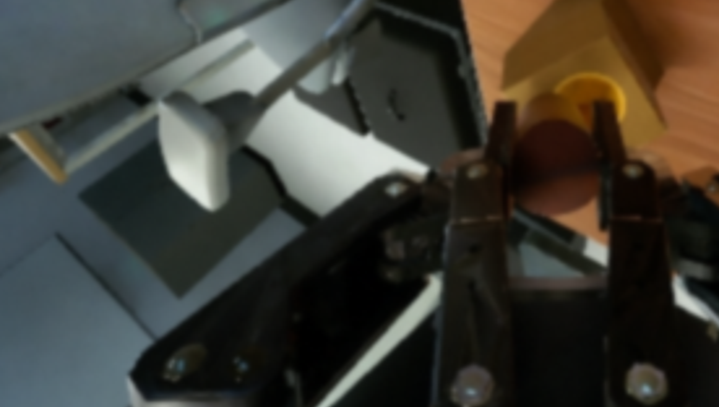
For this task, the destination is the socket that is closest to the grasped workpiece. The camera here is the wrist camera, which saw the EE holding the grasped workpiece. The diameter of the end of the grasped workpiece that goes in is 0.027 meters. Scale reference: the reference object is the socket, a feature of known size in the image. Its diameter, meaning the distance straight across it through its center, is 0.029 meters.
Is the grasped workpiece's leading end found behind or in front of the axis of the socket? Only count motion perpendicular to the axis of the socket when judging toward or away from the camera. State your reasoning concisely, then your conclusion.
Leading end at [550, 126], socket at [587, 106]
Gap along the axis ≈ 7.0 mm
Pushed straight in, it lands at [549, 115]
Its miss has a component of 5.1 px away from the viewer
Scale that way ≈ 2.01 px/mm
Offset = 5.1 / 2.01 = 2.5 mm
=> Behind

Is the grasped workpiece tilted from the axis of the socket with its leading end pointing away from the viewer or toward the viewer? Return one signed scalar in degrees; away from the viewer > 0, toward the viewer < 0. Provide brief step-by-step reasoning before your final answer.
If it were straight, the grasped workpiece would be seen about 37° from end-on
It's seen about 10° from end-on
Its tail end leans 37 - 10 = 27° toward the viewer, so its leading end points away from the viewer
=> 27

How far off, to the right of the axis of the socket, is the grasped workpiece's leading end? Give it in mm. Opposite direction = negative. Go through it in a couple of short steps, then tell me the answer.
Leading end at [550, 126], socket at [587, 106]
Gap along the axis ≈ 7.0 mm
Pushed straight in, it lands at [549, 115]
Its miss has a component of 37.9 px to the left
Scale that way ≈ 2.37 px/mm
Offset = 37.9 / 2.37 = 16.0 mm
=> -16.0

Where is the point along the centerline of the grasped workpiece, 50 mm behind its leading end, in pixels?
[554, 155]

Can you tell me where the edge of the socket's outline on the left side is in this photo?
[552, 110]

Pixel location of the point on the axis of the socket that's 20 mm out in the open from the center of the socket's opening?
[591, 138]

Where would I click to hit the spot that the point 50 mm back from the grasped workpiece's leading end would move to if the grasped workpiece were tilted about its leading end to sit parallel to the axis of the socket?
[554, 225]

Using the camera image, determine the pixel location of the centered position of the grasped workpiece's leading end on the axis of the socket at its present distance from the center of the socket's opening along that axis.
[588, 117]
